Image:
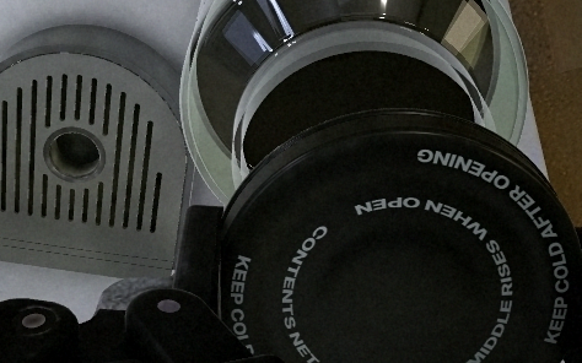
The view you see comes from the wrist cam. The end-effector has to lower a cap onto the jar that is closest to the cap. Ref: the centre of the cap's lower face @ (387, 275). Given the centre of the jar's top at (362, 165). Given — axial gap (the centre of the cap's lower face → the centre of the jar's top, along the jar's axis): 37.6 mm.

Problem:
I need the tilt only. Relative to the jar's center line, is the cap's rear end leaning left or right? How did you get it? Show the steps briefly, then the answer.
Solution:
Leading end at (387, 275)
10 mm back along its center line: (396, 303)
If it were straight, that would be at (394, 308)
The difference has a component of 3.2 px right
At about 5.71 px/mm, that's 3.2 / 5.71 = 0.6 mm
Its rear end leans asin(0.6 / 10) = 3° that way, so its leading end points left
Answer: Right

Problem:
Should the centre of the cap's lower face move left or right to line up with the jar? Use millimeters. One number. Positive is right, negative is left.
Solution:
-0.1

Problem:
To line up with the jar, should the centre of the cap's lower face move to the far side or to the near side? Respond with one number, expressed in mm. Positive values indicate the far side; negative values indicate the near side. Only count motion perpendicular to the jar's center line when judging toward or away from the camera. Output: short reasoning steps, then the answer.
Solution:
Leading end at (387, 275), jar at (362, 165)
Gap along the axis ≈ 37.6 mm
Pushed straight on, it lands at (366, 178)
Its miss has a component of 13.5 px to the far side
Scale that way ≈ 3.8 px/mm
Offset = 13.5 / 3.8 = 3.6 mm
Answer: -3.6

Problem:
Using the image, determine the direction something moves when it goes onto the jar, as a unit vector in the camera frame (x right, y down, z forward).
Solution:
[0.09, -0.42, 0.90]

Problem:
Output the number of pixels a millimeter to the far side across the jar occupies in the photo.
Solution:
3.8

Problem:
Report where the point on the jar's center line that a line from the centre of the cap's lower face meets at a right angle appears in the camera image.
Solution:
(383, 260)
